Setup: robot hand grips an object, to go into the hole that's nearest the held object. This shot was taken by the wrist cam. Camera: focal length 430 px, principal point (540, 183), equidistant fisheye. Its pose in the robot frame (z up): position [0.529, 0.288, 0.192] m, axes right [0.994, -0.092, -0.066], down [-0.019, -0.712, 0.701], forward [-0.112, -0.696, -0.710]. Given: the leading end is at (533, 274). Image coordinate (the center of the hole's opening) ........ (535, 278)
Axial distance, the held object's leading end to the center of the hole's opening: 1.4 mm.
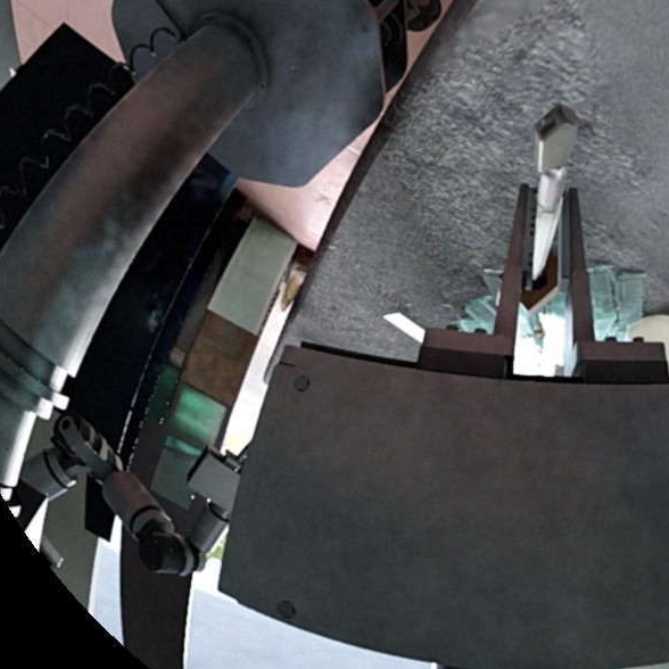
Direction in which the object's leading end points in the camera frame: [-0.07, 0.46, 0.88]
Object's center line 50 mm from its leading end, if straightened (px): (529, 259)
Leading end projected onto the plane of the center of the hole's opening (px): (533, 275)
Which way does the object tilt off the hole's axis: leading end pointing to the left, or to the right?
Left
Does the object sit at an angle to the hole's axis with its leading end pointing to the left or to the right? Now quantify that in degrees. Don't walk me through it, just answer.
Left, 5.5°
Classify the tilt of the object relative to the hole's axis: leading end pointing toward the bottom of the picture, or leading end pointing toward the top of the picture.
Down
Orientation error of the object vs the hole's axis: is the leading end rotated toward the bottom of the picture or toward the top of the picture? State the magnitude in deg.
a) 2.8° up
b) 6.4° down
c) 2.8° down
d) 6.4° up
b
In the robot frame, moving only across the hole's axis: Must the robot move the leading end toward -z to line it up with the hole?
No
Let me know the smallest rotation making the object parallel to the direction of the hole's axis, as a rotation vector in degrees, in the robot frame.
[6, -3, 5]
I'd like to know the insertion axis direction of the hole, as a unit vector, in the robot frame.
[-0.09, -0.91, -0.41]
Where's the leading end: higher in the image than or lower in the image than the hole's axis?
Higher
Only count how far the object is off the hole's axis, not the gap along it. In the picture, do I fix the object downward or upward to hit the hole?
Fix it downward in the picture.
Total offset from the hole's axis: 2.5 mm
